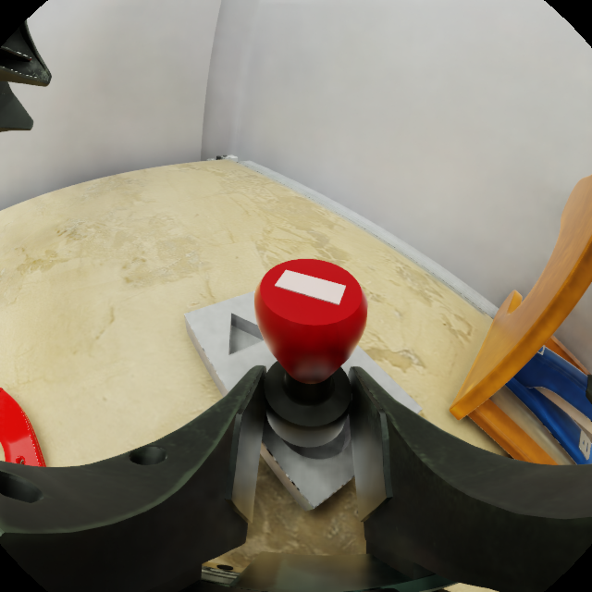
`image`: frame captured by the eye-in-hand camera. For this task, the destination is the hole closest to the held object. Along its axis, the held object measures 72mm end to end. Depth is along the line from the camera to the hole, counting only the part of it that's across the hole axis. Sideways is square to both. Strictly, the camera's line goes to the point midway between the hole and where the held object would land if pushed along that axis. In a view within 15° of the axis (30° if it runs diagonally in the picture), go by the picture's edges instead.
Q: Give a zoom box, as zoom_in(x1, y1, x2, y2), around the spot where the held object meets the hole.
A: zoom_in(190, 260, 470, 540)
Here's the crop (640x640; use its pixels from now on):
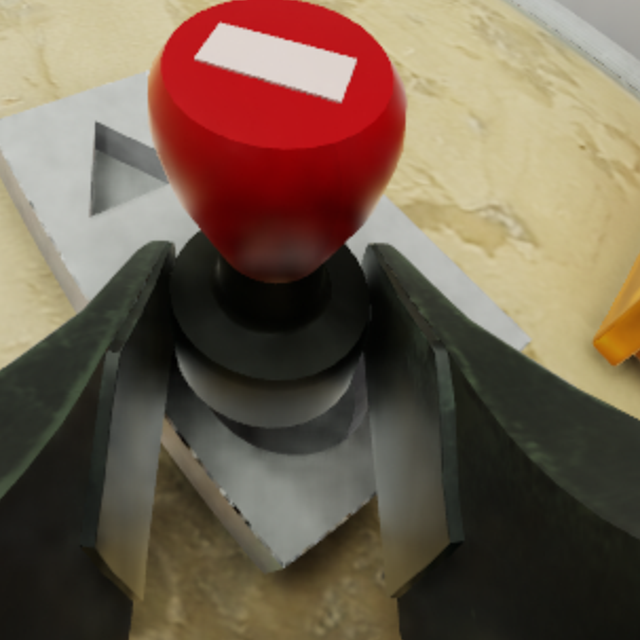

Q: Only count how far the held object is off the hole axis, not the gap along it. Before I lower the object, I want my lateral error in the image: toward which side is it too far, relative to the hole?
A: The left.

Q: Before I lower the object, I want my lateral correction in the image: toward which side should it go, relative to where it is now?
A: The right.

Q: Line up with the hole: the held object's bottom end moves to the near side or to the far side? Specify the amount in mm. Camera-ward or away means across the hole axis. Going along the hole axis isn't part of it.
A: 0 mm

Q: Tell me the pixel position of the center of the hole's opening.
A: [284, 367]

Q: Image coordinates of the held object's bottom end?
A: [265, 343]

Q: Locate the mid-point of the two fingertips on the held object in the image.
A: [269, 236]

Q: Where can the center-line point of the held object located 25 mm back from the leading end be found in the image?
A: [264, 279]

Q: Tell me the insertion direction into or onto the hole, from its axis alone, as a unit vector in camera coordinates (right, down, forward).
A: [-0.18, 0.75, 0.63]

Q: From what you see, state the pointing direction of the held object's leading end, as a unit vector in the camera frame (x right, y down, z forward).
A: [0.03, 0.78, 0.62]

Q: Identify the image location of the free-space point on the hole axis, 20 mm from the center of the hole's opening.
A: [309, 325]

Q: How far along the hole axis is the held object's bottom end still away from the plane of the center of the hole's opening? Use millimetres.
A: 5 mm

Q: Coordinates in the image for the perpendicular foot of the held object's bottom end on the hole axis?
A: [290, 358]

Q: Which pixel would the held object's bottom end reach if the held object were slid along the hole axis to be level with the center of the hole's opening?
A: [260, 353]
